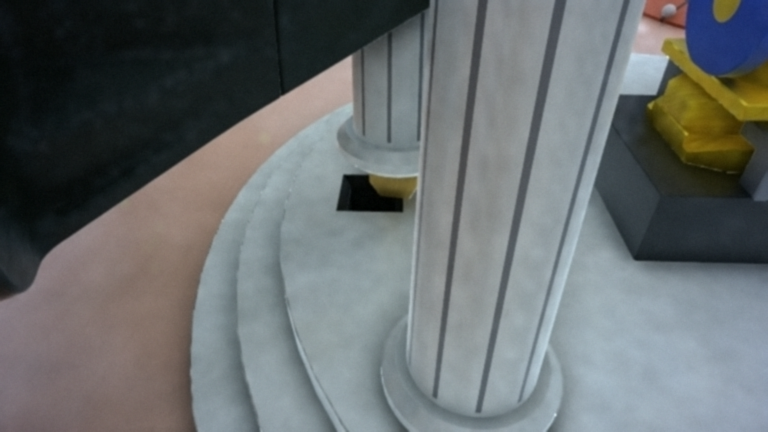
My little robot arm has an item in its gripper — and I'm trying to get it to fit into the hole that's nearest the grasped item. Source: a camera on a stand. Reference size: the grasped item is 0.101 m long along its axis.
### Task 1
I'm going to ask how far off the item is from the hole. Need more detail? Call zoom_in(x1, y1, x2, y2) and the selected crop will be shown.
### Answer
zoom_in(290, 50, 530, 290)
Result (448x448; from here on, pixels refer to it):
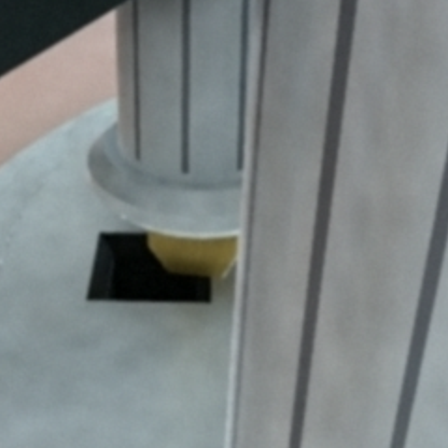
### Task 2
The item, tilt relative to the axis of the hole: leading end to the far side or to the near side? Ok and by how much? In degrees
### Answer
0°
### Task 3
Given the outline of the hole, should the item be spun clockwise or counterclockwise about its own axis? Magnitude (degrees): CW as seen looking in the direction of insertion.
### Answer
counterclockwise, 9°
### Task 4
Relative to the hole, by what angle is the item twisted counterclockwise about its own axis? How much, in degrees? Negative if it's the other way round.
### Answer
-9
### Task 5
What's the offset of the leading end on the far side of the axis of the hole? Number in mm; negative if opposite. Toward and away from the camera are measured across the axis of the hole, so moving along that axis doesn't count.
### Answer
0.2
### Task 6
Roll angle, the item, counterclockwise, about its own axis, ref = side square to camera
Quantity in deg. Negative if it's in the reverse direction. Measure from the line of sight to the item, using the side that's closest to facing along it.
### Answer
-9
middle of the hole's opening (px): (152, 265)
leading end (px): (200, 260)
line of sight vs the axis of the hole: 55°
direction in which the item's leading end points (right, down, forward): [0.01, 0.79, 0.61]
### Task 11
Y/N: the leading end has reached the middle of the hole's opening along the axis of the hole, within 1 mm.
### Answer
yes
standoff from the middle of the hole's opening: 0.5 mm
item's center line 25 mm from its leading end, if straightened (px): (202, 76)
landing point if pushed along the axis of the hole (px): (200, 264)
